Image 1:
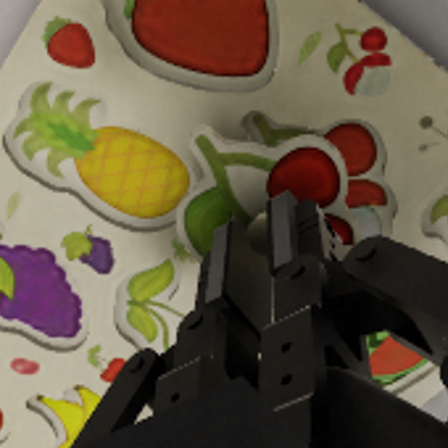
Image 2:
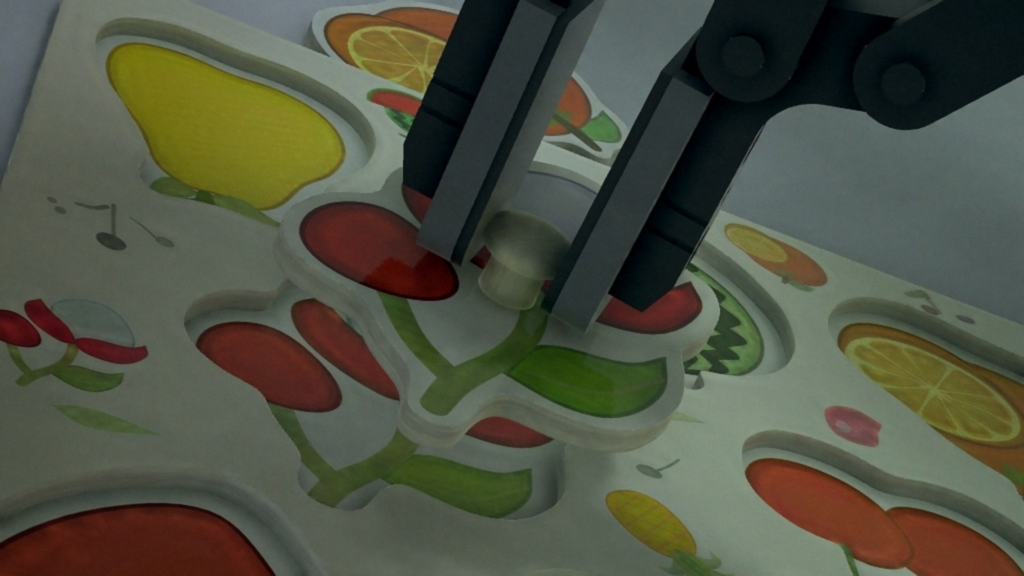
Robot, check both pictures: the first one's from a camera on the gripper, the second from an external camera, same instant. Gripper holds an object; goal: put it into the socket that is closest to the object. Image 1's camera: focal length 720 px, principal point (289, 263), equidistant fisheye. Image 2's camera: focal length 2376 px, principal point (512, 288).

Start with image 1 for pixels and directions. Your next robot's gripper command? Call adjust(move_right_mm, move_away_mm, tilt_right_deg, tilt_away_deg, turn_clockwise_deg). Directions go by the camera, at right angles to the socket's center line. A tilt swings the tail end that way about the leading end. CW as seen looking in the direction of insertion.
adjust(14.9, 7.8, 2, 4, 0)
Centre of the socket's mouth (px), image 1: (313, 201)
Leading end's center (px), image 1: (269, 226)
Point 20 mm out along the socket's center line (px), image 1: (317, 234)
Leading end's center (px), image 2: (513, 309)
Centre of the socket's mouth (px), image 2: (411, 387)
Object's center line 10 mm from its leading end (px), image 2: (541, 249)
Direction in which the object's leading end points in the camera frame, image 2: [-0.38, 0.79, 0.49]
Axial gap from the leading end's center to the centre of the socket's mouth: 25.1 mm
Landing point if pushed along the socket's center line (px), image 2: (440, 457)
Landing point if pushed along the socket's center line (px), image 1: (268, 185)

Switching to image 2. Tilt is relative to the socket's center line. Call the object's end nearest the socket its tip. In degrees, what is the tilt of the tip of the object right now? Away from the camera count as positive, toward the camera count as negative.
+4°
